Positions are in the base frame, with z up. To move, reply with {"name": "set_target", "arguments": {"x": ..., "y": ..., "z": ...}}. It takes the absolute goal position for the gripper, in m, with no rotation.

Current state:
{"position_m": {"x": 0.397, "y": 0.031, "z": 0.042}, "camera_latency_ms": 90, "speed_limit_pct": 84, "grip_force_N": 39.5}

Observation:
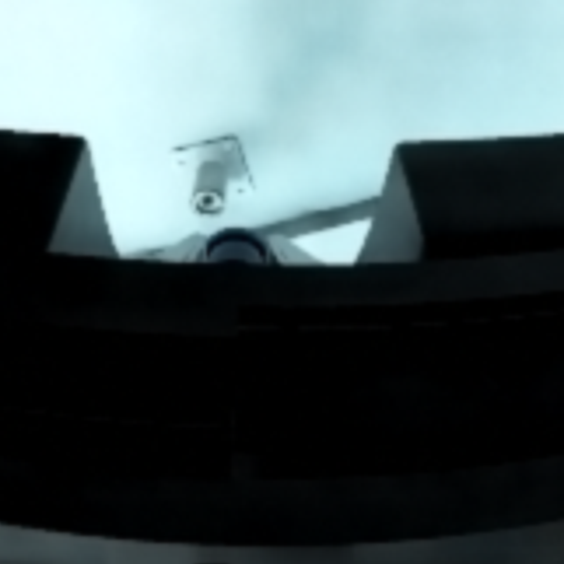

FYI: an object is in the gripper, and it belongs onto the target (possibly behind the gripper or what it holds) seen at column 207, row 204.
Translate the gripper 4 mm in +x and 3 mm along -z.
{"name": "set_target", "arguments": {"x": 0.401, "y": 0.031, "z": 0.039}}
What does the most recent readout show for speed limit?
84%
